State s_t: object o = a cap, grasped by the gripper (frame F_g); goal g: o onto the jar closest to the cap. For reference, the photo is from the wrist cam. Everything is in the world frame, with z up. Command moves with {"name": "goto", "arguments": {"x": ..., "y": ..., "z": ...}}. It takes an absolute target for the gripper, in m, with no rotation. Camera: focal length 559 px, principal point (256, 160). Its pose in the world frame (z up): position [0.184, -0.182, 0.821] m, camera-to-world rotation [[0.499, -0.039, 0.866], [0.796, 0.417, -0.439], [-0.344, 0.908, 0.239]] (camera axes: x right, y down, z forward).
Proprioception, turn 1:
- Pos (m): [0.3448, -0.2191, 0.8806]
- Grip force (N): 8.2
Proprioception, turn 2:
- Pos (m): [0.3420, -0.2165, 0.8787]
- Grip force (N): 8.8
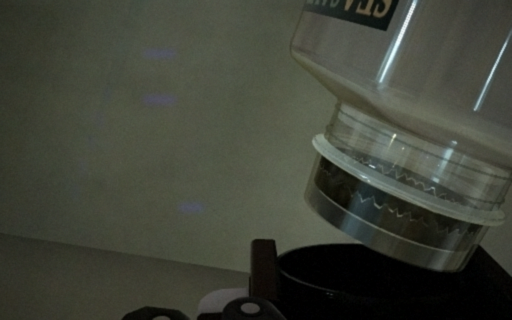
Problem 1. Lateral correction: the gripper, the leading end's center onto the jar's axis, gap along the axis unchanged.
{"name": "goto", "arguments": {"x": 0.3484, "y": -0.2195, "z": 0.8787}}
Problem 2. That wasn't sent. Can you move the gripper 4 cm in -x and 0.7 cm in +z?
{"name": "goto", "arguments": {"x": 0.3020, "y": -0.2165, "z": 0.8857}}
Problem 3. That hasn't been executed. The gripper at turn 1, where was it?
[0.3448, -0.2191, 0.8806]
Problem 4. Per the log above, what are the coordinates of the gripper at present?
[0.3420, -0.2165, 0.8787]
